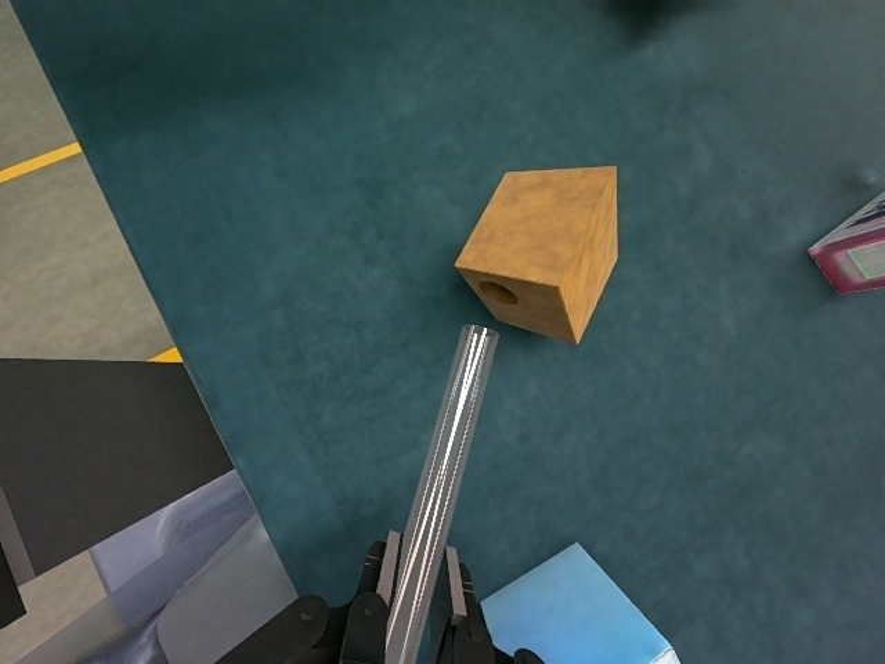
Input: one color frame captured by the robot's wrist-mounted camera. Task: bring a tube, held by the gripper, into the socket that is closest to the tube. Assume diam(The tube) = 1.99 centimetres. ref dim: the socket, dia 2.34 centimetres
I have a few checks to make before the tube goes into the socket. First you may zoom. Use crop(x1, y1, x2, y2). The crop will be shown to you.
crop(370, 240, 590, 460)
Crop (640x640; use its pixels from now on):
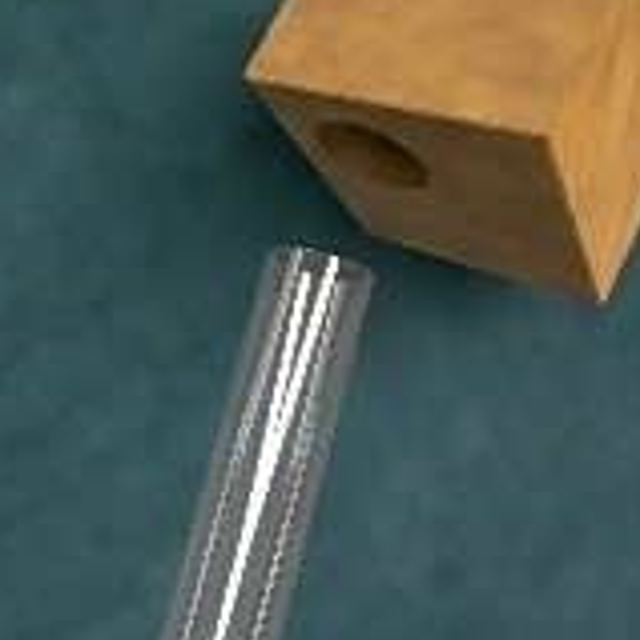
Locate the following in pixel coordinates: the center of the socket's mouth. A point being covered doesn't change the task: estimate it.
[371, 156]
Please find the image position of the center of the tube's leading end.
[320, 264]
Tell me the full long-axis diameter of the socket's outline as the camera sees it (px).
128 px
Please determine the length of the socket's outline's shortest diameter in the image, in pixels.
45 px
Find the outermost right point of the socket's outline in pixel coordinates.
[429, 184]
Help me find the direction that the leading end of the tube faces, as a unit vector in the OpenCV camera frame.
[0.28, -0.94, 0.18]
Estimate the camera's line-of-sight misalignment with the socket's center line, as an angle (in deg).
70 degrees
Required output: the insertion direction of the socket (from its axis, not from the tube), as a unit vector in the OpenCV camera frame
[0.47, -0.87, 0.15]
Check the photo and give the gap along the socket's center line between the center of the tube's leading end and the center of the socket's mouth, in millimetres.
21.9 mm
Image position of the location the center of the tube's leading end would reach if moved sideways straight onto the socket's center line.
[317, 259]
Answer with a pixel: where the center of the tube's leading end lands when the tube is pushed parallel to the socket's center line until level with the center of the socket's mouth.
[373, 162]
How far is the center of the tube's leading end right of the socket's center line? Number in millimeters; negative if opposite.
0.8
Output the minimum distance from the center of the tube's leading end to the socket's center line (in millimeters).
2.6 mm
